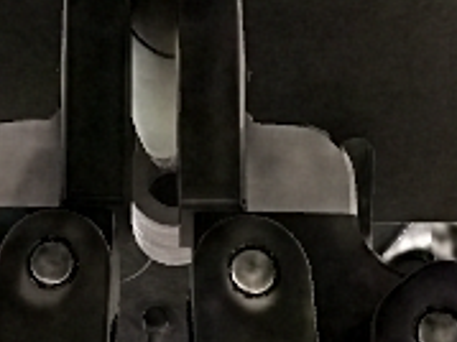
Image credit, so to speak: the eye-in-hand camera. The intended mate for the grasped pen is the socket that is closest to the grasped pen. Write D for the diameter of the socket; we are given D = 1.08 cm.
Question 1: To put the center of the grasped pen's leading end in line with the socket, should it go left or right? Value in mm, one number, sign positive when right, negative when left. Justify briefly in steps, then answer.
Leading end at (163, 156), socket at (175, 178)
Gap along the axis ≈ 6.6 mm
Pushed straight in, it lands at (163, 166)
Its miss has a component of 11.3 px left
Scale that way ≈ 5.36 px/mm
Offset = 11.3 / 5.36 = 2.1 mm
Final answer: 2.1

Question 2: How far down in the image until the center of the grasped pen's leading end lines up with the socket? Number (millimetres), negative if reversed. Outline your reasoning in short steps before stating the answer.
Leading end at (163, 156), socket at (175, 178)
Gap along the axis ≈ 6.6 mm
Pushed straight in, it lands at (163, 166)
Its miss has a component of 12.0 px up in the image
Scale that way ≈ 5.24 px/mm
Offset = 12.0 / 5.24 = 2.3 mm
Final answer: 2.3

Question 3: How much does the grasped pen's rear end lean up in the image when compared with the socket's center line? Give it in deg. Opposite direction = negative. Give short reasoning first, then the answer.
Leading end at (163, 156)
50 mm back along its center line: (158, 35)
If it were straight, that would be at (160, 59)
The difference has a component of 24.7 px up in the image
At about 6.6 px/mm, that's 24.7 / 6.6 = 3.7 mm
Its rear end leans asin(3.7 / 50) = 4° that way, so its leading end points down in the image
Final answer: 4

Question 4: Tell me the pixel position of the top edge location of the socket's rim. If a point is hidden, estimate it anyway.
(174, 149)

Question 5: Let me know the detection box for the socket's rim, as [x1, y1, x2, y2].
[145, 149, 204, 207]

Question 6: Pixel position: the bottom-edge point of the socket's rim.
(175, 207)

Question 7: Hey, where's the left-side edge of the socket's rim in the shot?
(145, 178)
